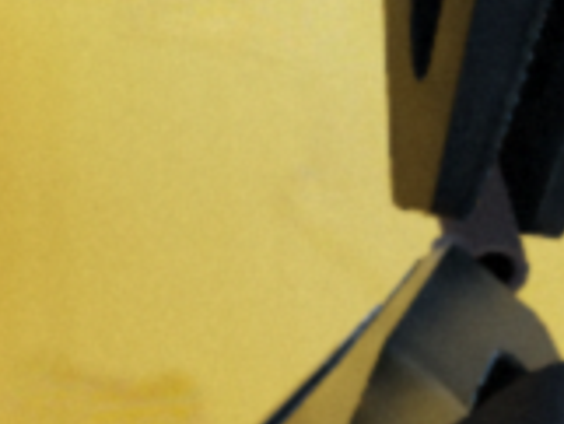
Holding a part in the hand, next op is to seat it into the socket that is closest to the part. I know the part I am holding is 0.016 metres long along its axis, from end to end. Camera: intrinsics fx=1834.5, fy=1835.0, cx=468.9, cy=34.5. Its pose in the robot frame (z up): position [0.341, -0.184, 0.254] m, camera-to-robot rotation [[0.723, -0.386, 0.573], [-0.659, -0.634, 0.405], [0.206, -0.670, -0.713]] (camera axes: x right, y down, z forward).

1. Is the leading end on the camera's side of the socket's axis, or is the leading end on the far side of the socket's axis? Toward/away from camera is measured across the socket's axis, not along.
Camera's side
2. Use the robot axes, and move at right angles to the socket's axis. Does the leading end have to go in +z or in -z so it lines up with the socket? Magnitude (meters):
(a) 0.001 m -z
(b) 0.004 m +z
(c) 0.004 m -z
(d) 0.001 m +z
c
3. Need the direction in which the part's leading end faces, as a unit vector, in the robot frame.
[0.72, 0.64, -0.25]
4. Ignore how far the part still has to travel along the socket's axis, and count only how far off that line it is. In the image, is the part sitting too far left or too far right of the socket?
Left
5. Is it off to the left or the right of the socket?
left
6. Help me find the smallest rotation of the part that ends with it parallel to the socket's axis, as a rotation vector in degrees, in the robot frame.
[2, 2, 11]
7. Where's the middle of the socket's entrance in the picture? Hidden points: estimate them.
(491, 274)
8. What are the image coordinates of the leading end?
(450, 250)
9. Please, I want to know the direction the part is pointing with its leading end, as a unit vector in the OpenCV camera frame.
[0.04, -0.52, 0.86]
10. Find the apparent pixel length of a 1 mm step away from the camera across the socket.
6.9
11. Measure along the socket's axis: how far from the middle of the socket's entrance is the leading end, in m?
0.002 m
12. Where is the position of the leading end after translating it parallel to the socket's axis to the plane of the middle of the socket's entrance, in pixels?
(448, 239)
